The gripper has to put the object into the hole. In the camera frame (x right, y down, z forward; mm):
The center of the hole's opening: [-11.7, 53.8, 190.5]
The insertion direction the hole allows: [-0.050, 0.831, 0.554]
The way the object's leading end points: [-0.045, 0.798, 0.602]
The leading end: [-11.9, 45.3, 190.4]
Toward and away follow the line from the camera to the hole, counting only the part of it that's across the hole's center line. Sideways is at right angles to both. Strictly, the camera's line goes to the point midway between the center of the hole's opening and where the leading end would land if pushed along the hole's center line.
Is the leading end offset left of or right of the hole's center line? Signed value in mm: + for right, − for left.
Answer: 0
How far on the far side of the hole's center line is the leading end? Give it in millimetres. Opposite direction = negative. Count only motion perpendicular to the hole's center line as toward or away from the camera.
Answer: 5
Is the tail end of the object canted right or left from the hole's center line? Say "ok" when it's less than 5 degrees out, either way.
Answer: ok
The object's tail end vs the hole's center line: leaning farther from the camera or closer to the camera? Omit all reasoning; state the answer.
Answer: Closer
